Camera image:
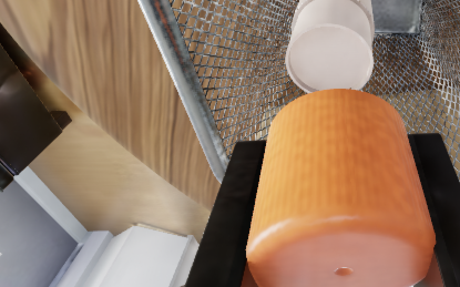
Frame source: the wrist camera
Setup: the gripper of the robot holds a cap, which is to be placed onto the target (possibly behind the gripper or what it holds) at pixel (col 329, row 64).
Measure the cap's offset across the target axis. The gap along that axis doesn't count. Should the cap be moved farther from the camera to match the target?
No

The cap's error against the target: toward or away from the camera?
Away

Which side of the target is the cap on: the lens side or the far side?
the far side

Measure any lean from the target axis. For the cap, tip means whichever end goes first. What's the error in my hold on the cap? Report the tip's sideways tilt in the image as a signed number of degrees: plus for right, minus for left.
-4°

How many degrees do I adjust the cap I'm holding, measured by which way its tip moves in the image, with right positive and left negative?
4°

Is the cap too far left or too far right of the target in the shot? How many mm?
Right, 3 mm

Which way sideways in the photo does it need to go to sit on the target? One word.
left
